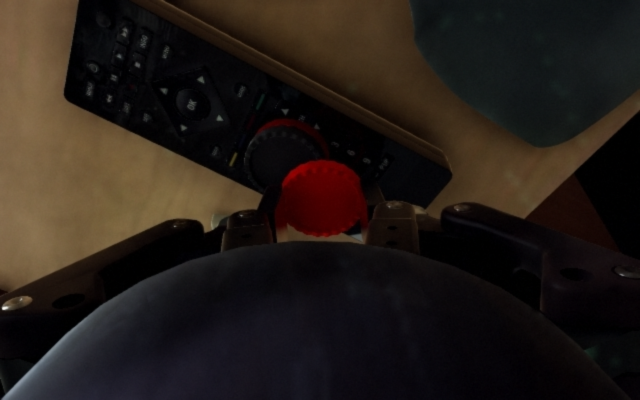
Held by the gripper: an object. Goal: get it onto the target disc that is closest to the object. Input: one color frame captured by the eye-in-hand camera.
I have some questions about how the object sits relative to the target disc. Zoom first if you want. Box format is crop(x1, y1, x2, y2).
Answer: crop(200, 0, 490, 290)
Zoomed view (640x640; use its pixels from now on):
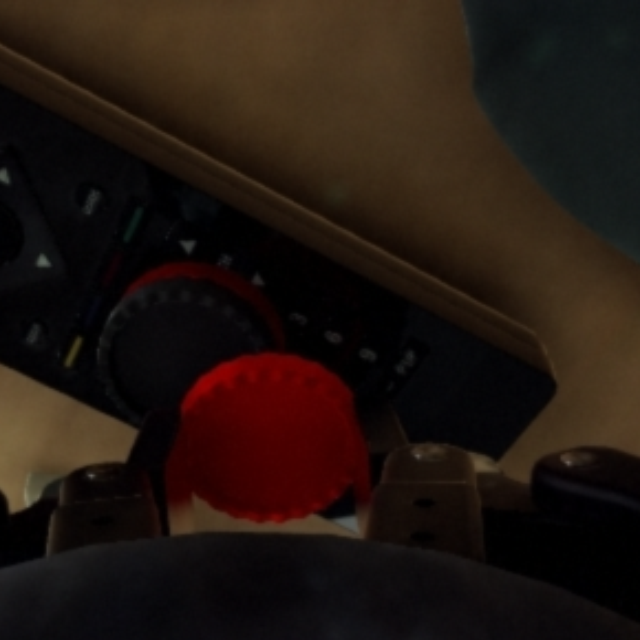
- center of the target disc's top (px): [185, 372]
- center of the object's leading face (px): [269, 430]
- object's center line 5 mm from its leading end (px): [269, 447]
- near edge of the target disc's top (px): [203, 294]
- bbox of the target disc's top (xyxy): [96, 291, 275, 444]
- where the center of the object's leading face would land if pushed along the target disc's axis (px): [274, 405]
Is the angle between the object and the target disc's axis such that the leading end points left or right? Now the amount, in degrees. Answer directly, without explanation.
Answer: left, 8°
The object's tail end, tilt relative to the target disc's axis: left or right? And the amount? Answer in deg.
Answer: right, 8°
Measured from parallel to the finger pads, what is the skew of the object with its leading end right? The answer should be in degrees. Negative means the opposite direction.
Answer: 0
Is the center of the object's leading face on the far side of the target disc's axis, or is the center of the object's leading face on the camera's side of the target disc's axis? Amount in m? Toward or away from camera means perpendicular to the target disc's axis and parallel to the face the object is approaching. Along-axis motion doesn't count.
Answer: far side, 0.0019 m
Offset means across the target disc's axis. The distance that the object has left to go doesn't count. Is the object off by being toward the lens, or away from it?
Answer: Away from the lens, 1.9 mm.
